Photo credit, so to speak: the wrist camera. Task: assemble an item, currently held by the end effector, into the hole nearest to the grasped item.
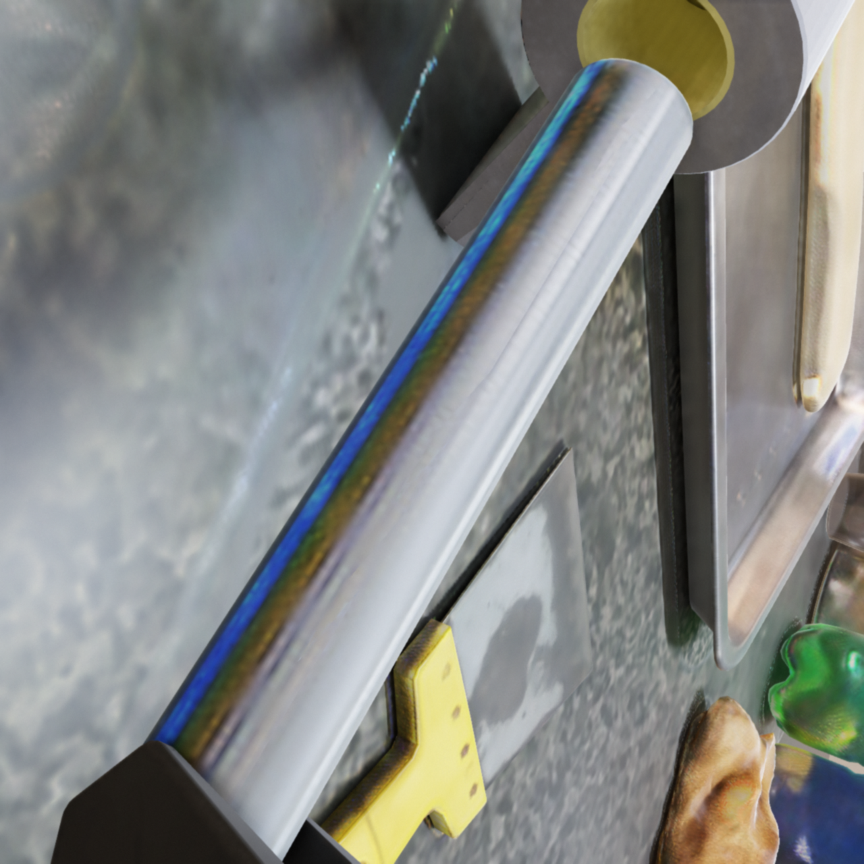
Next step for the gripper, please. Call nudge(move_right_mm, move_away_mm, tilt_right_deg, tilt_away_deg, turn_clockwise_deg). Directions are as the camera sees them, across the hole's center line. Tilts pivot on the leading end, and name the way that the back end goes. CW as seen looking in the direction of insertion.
nudge(-2.6, 4.0, -2, -6, 0)
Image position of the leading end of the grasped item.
[630, 112]
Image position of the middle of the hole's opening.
[652, 54]
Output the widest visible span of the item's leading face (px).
134
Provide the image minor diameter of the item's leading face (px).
95
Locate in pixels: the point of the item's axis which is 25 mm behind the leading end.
[566, 218]
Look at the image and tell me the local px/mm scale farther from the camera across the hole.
4.5
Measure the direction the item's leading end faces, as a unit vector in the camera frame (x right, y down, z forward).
[0.50, -0.81, 0.31]
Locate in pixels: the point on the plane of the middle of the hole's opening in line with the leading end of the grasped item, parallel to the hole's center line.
[674, 46]
